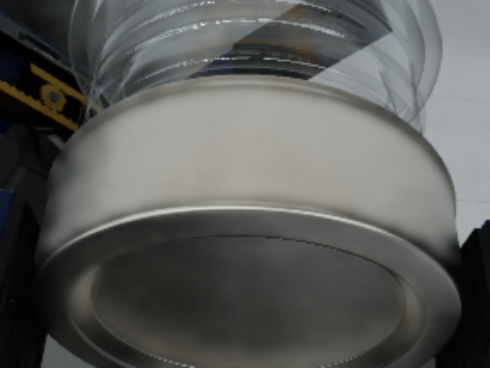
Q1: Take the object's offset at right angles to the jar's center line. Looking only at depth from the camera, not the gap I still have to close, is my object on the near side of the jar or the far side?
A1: It's on the far side.
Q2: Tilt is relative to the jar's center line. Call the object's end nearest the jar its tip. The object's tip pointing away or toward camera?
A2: away
